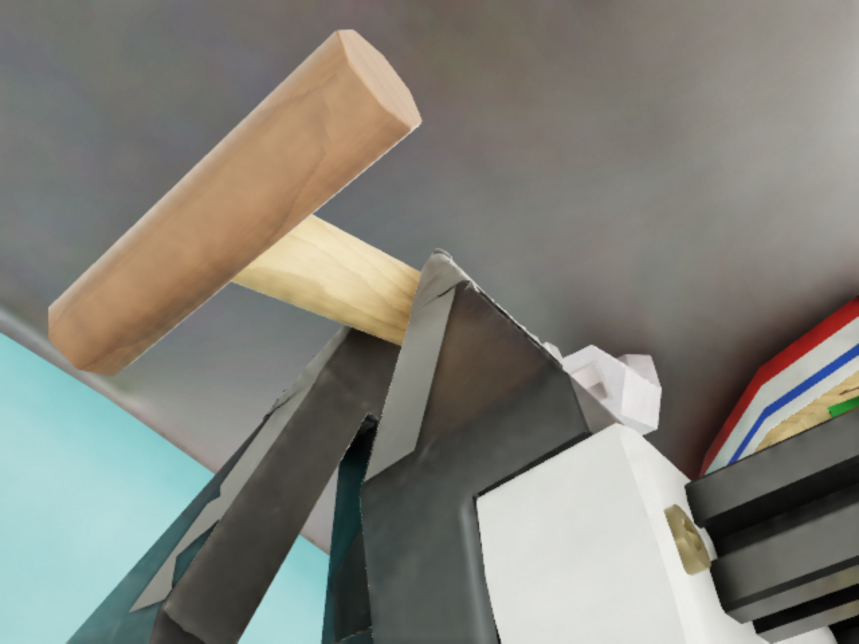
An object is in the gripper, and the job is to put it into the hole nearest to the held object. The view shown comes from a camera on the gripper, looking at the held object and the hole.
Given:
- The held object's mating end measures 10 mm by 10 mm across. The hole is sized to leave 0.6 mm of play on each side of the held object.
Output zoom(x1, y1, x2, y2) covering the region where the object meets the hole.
zoom(480, 320, 640, 480)
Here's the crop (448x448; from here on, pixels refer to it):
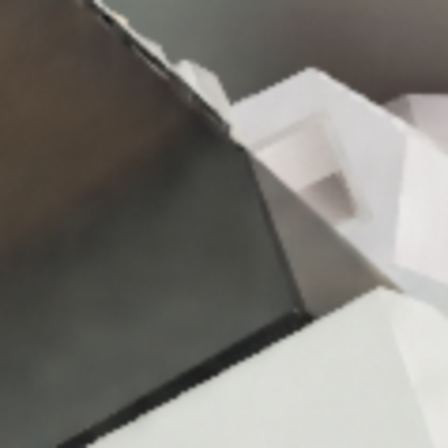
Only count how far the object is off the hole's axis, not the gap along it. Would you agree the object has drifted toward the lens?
Yes
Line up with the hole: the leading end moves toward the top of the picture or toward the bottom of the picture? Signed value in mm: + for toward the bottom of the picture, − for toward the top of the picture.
0
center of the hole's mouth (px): (294, 188)
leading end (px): (208, 153)
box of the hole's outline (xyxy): [231, 121, 361, 256]
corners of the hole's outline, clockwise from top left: (231, 164), (321, 121), (361, 214), (268, 256)
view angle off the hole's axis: 22°
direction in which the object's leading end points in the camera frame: [0.58, 0.26, 0.77]
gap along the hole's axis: 33 mm
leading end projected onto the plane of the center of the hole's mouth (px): (327, 205)
